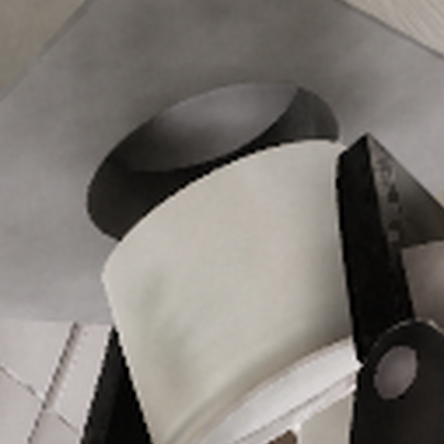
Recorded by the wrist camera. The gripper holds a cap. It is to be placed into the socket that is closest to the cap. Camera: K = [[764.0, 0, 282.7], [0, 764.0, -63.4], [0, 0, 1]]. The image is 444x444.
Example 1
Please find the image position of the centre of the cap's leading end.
(238, 218)
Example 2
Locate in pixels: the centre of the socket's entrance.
(221, 171)
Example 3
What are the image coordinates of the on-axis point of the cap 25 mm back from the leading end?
(305, 377)
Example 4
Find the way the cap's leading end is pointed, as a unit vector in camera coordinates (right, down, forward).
[-0.42, -0.69, 0.59]
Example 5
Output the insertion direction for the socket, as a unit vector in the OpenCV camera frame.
[-0.34, -0.62, 0.70]
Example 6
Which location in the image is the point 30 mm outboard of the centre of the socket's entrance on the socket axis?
(278, 344)
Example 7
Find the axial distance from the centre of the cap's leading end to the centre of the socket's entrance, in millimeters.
10.3 mm
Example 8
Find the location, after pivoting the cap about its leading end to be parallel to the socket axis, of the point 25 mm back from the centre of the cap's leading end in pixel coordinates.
(291, 377)
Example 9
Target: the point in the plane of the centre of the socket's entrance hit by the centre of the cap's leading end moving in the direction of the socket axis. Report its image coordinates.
(220, 165)
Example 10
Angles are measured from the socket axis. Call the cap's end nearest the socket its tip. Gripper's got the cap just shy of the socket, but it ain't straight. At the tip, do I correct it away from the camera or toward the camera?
Away
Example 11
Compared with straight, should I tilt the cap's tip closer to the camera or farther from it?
Farther from the camera.
